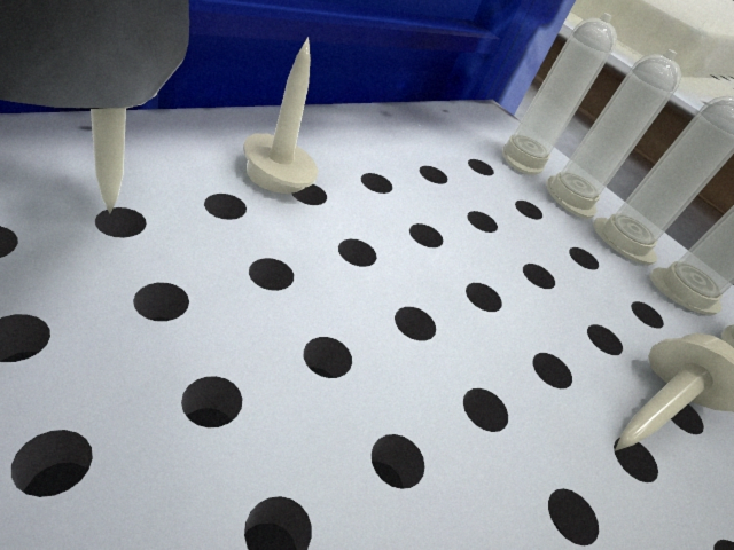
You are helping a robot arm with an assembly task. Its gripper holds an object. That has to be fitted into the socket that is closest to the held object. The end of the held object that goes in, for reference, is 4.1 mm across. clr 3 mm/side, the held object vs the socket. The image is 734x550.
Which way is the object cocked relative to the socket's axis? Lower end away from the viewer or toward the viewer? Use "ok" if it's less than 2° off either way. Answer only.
ok

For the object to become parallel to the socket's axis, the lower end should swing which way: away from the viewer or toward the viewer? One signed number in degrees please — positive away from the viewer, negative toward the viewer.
-1
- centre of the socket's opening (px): (121, 222)
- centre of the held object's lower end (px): (110, 214)
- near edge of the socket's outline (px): (121, 238)
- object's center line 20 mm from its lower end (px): (108, 134)
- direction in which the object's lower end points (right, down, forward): [-0.32, 0.68, 0.66]
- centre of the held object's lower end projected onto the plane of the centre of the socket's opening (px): (110, 220)
